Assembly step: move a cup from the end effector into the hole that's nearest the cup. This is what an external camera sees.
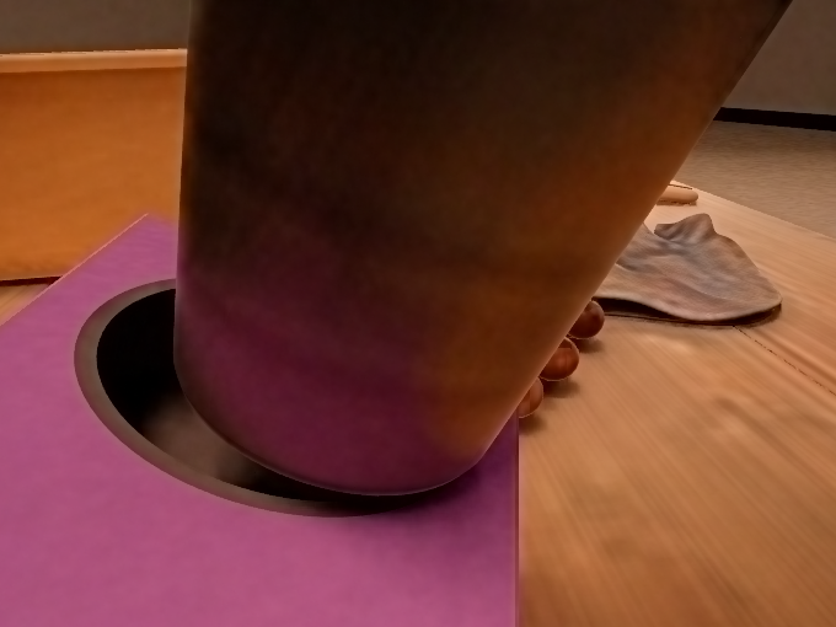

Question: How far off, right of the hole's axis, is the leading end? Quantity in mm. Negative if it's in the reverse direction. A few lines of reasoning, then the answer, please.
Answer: Leading end at [337, 391], hole at [286, 377]
Gap along the axis ≈ 3.1 mm
Pushed straight in, it lands at [331, 406]
Its miss has a component of 52.2 px right
Scale that way ≈ 6.19 px/mm
Offset = 52.2 / 6.19 = 8.4 mm
Answer: +8.4
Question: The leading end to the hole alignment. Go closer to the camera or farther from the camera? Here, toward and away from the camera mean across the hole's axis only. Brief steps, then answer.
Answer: Leading end at [337, 391], hole at [286, 377]
Gap along the axis ≈ 3.1 mm
Pushed straight in, it lands at [331, 406]
Its miss has a component of 13.3 px closer to the camera
Scale that way ≈ 3.4 px/mm
Offset = 13.3 / 3.4 = 3.9 mm
Answer: Farther
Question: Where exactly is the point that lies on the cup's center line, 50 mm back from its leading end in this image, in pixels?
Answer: [441, 89]
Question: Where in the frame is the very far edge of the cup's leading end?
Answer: [357, 320]
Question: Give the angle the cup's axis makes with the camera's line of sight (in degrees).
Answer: 57 deg
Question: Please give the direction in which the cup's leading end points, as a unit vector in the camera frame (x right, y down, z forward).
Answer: [-0.34, 0.81, 0.47]
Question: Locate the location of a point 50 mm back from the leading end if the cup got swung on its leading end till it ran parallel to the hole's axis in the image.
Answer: [447, 91]
